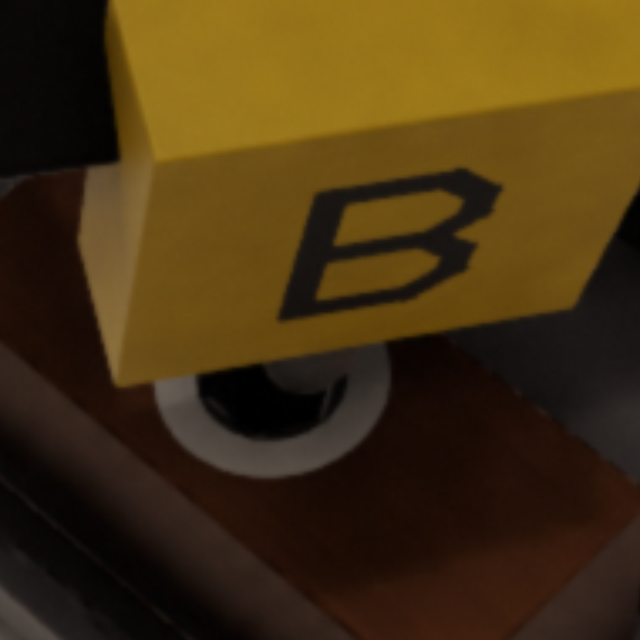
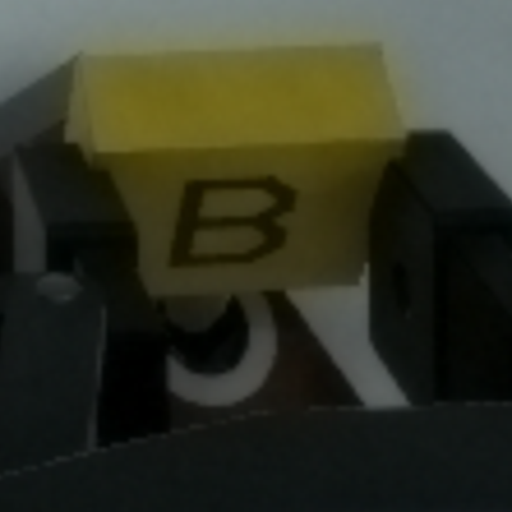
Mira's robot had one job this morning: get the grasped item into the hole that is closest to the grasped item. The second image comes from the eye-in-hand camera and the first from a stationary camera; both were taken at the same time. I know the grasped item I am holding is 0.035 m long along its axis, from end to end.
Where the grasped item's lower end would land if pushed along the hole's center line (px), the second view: (184, 315)

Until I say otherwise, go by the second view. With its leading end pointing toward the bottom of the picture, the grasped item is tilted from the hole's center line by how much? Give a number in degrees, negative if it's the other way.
11

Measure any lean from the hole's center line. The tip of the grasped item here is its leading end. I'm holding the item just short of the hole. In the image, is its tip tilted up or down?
Down
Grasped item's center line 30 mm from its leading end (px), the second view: (232, 128)
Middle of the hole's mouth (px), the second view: (203, 325)
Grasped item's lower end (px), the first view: (301, 360)
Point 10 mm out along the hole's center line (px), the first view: (260, 276)
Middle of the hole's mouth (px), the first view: (271, 375)
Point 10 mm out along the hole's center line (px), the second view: (236, 290)
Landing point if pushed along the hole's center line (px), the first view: (302, 380)

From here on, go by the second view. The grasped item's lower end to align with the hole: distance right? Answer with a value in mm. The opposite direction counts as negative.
1.7

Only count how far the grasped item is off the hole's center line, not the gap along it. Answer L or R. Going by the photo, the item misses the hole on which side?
L
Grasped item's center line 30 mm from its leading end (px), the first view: (390, 92)
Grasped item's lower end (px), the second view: (190, 308)

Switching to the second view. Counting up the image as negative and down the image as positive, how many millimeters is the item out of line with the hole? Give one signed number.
-0.8 mm

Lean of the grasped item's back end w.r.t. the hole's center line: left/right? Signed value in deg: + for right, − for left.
-9

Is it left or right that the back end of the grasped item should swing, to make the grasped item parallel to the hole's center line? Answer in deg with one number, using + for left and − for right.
-9
